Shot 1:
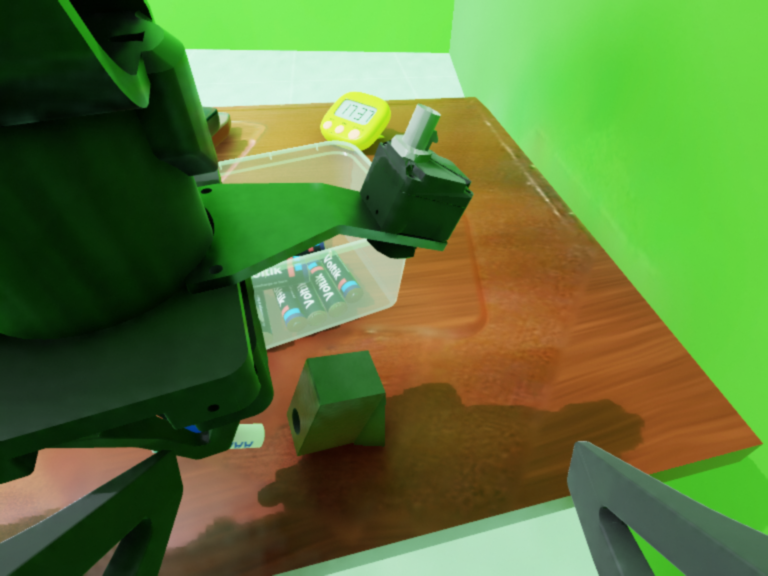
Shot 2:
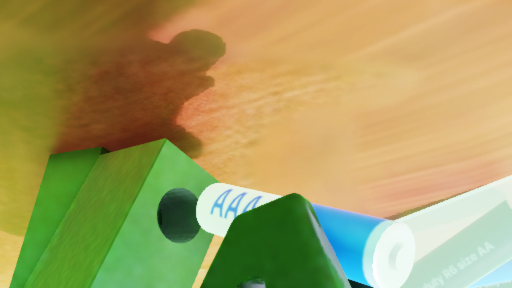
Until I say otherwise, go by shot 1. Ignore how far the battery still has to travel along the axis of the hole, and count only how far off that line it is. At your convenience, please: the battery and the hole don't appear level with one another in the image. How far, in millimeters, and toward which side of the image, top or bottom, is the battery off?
Toward the bottom, 3.0 mm

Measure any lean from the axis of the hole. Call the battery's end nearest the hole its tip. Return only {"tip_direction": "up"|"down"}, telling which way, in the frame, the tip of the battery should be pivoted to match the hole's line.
{"tip_direction": "up"}

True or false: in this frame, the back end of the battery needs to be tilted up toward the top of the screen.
False

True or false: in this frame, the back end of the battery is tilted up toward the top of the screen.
True

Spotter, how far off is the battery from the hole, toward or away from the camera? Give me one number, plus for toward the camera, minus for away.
+3.1 mm

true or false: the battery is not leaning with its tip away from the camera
false
